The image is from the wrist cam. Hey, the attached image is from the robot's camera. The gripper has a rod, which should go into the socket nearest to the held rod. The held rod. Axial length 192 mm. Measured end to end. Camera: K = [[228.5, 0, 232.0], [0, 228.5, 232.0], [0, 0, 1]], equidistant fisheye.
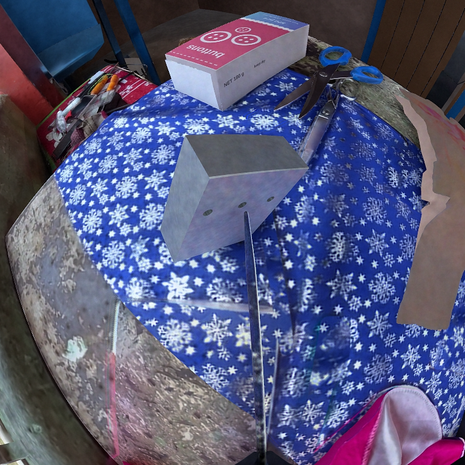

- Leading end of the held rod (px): (245, 210)
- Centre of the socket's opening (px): (242, 205)
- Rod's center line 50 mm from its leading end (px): (253, 308)
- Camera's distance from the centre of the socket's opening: 12.1 cm
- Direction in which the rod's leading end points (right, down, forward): [-0.05, -0.91, 0.41]
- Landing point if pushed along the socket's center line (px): (242, 204)
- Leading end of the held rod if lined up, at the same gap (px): (245, 211)
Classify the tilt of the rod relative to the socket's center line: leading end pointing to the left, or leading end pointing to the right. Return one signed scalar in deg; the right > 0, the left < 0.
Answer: 22
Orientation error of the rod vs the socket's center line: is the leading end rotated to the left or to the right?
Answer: Right
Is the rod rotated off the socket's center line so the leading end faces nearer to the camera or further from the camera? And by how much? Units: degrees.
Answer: Further, 10°
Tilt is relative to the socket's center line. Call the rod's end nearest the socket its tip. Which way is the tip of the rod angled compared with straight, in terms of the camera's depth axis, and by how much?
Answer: Away from the camera, 10°
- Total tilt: 24°
